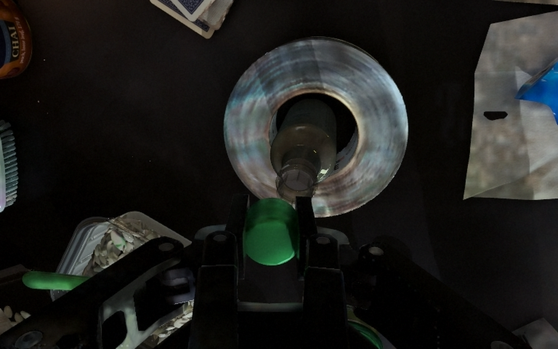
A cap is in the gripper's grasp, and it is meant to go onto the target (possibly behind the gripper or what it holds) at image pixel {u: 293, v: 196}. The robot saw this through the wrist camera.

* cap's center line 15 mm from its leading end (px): [271, 238]
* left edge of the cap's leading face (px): [245, 215]
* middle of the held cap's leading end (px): [271, 220]
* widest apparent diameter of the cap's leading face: 53 px
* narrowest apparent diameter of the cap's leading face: 45 px
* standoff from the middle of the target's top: 34.0 mm

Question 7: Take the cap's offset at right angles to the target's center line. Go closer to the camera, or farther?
Farther.

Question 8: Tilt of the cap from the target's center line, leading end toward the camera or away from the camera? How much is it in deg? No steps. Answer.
0°

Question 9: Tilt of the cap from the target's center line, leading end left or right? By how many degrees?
left, 9°

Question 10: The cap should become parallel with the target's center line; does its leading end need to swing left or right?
right
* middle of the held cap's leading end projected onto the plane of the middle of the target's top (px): [281, 190]
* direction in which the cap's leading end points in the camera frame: [-0.01, -0.42, 0.91]
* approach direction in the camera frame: [0.14, -0.38, 0.91]

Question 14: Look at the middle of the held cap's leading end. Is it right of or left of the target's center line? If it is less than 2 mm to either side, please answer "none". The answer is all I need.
left

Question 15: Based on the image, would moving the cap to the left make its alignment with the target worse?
Yes
